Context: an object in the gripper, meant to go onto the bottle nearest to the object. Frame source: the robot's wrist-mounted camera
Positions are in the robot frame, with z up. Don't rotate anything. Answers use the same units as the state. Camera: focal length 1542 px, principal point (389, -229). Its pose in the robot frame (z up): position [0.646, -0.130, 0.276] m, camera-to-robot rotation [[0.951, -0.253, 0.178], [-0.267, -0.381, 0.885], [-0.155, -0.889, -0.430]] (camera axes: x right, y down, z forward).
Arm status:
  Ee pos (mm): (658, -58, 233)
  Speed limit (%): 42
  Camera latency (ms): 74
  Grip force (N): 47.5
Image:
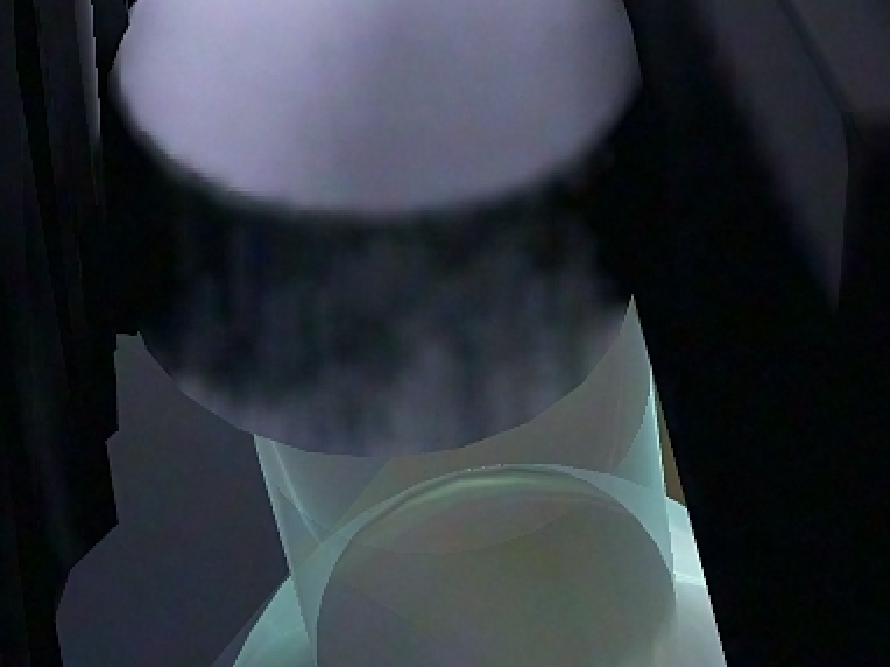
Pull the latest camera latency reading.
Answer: 74 ms
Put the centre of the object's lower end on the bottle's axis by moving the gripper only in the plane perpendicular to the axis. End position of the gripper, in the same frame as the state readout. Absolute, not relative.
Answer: (661, -56, 233)
